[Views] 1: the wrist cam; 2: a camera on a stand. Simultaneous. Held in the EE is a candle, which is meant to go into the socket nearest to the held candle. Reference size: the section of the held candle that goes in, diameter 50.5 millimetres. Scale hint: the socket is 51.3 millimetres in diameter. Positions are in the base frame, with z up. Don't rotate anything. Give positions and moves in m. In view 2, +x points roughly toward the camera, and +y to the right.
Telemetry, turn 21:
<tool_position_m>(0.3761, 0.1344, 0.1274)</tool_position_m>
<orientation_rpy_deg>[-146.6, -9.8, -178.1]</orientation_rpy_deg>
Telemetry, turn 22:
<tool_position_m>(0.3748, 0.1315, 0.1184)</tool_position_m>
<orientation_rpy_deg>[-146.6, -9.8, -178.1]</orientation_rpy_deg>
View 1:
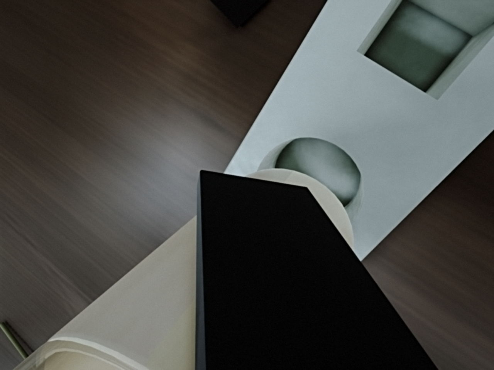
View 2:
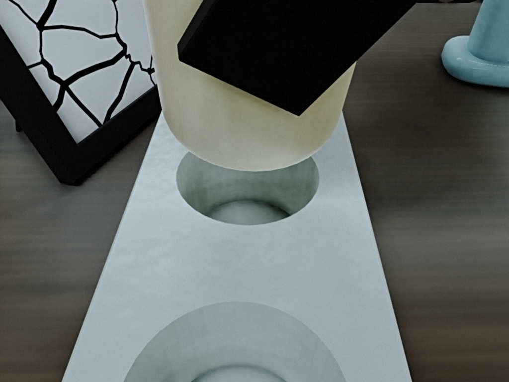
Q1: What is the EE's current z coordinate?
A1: 0.1184

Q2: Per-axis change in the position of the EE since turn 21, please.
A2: (-0.0013, -0.0029, -0.0090)

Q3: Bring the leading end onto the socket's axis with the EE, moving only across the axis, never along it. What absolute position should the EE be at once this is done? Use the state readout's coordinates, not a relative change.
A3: (0.3671, 0.1318, 0.1184)
